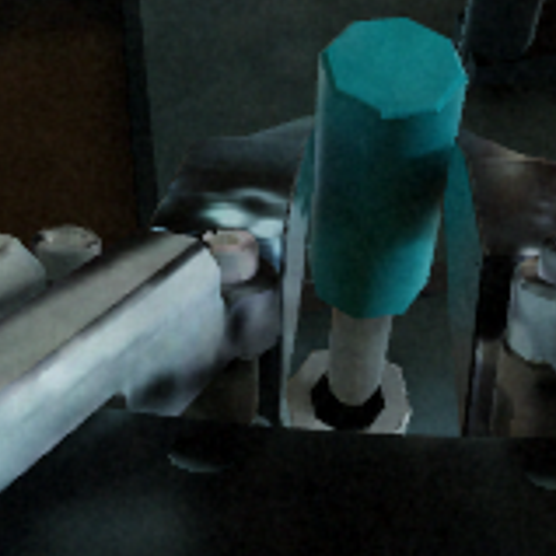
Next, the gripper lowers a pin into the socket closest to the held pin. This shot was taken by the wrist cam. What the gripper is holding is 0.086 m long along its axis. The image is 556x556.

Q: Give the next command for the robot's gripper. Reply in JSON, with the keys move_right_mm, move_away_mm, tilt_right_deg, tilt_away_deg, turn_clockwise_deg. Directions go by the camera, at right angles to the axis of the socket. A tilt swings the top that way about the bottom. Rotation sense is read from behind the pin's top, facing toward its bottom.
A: {"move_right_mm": -0.6, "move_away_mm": -0.4, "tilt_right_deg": 0, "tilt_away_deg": -5, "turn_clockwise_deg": 0}
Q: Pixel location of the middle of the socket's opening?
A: (347, 399)
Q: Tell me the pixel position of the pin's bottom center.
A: (351, 393)
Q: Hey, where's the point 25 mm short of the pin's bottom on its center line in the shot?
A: (360, 324)
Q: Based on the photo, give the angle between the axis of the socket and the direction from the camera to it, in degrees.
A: 22 degrees
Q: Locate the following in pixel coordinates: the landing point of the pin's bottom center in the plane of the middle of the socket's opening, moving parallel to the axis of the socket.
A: (351, 397)
